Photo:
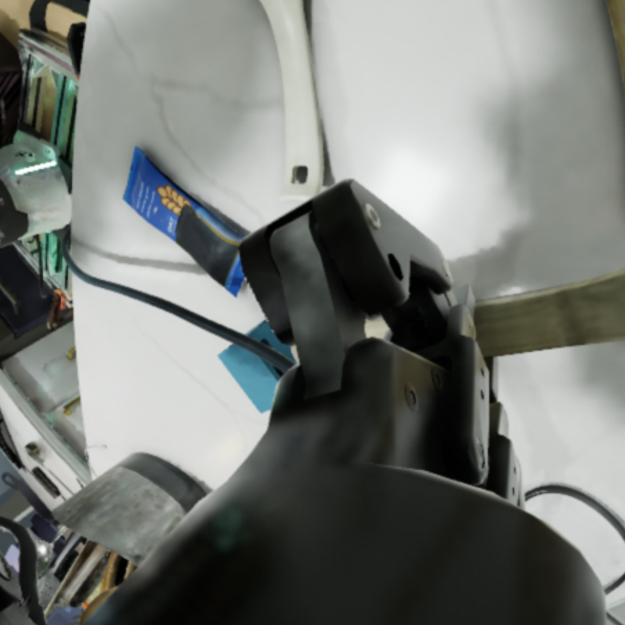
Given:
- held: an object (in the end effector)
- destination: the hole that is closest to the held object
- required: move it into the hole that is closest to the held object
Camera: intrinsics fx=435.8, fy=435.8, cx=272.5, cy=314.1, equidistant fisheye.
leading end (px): (297, 353)
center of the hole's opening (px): (273, 358)
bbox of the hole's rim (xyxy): [256, 337, 290, 380]
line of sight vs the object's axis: 35 degrees
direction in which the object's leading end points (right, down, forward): [-0.53, 0.13, 0.84]
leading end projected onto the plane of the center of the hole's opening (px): (273, 366)
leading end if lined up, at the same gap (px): (297, 345)

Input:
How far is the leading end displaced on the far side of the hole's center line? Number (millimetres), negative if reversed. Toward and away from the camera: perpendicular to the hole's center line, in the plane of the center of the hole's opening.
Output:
-3

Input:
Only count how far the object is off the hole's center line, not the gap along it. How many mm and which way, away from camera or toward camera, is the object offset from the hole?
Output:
3 mm toward the camera.

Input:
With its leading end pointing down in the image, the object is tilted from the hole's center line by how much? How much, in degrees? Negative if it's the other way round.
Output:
-13

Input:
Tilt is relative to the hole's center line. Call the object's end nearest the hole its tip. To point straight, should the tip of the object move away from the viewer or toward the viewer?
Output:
toward

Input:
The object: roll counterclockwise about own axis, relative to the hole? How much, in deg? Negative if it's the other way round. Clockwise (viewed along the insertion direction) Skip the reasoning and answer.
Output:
-3
